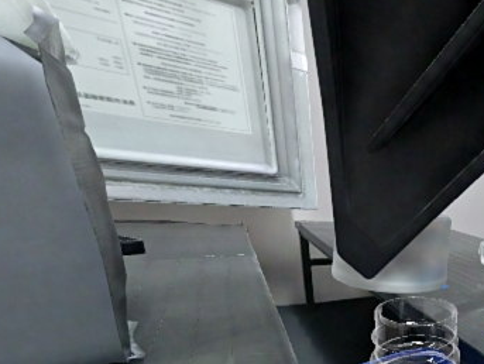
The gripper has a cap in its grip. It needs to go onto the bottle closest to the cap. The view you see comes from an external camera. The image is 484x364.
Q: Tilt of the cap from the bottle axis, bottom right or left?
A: left

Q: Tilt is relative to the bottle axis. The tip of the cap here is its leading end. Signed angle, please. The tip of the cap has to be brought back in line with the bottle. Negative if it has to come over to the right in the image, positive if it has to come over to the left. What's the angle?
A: -5°

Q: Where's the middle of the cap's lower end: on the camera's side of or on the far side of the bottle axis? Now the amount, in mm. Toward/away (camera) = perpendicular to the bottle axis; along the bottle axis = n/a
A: 5 mm to the camera's side

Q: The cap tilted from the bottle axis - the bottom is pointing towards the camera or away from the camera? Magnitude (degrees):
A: 0°

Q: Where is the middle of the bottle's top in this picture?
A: (417, 309)

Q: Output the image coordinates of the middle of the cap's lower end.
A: (392, 276)

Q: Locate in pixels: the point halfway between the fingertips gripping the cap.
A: (365, 254)

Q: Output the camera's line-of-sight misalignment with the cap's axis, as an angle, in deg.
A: 75

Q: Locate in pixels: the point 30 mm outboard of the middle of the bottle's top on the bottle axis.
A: (418, 237)

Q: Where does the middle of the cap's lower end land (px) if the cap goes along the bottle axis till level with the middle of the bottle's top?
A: (392, 313)

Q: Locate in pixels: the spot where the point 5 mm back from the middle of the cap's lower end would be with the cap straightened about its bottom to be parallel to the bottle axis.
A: (392, 264)
